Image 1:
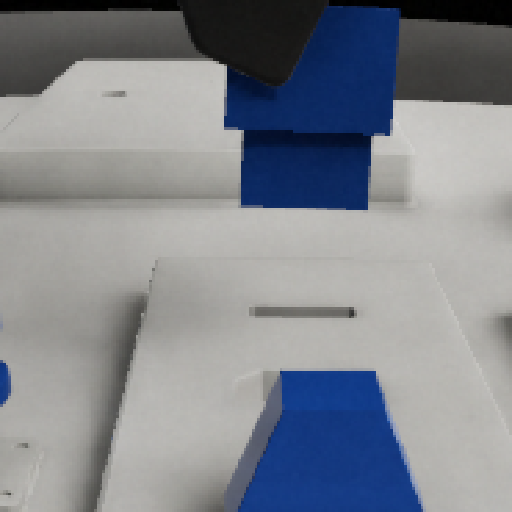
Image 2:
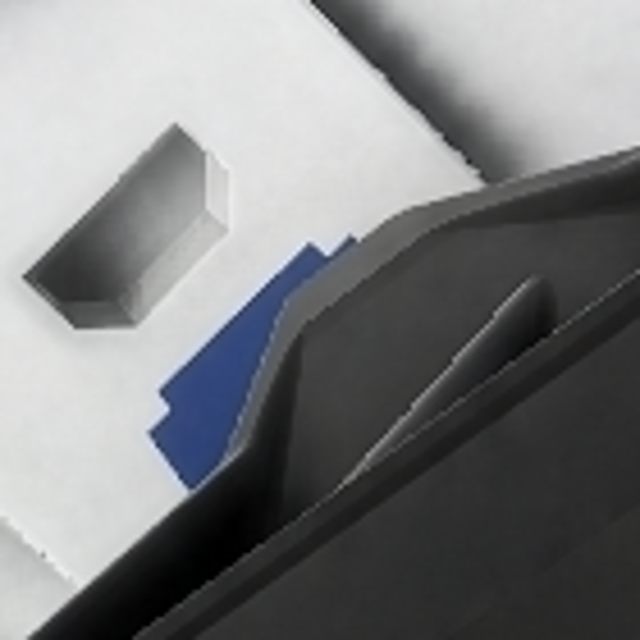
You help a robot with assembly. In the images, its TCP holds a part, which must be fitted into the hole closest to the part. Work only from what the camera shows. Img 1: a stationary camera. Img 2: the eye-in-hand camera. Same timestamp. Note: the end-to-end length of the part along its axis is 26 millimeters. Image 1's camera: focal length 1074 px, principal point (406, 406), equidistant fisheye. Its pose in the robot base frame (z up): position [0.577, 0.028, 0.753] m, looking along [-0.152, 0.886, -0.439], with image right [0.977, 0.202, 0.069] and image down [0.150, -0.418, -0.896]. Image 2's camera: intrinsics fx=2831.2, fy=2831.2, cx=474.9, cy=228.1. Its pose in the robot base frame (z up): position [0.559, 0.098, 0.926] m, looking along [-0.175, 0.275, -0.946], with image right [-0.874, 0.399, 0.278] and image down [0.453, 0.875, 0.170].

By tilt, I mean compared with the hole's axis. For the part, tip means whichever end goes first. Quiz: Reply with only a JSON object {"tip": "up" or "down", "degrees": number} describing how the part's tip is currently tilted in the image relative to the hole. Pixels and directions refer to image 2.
{"tip": "up", "degrees": 4}

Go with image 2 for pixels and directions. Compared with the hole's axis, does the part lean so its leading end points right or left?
Left

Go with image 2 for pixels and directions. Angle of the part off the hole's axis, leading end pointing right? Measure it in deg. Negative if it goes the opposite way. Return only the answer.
-3

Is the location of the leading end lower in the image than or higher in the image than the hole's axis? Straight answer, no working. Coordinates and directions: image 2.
Lower

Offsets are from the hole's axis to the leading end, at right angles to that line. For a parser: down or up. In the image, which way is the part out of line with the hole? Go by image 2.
down
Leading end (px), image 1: (303, 202)
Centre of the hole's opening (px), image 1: (305, 384)
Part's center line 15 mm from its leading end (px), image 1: (308, 90)
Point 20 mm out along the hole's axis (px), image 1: (310, 241)
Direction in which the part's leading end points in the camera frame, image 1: [-0.07, 0.93, 0.37]
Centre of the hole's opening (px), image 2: (142, 238)
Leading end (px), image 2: (266, 350)
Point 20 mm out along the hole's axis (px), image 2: (185, 283)
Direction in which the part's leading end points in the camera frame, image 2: [-0.32, -0.23, 0.92]
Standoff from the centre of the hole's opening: 23.1 mm
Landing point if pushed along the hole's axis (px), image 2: (210, 293)
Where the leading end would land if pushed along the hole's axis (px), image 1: (297, 361)

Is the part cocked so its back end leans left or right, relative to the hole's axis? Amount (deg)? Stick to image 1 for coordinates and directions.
0 deg
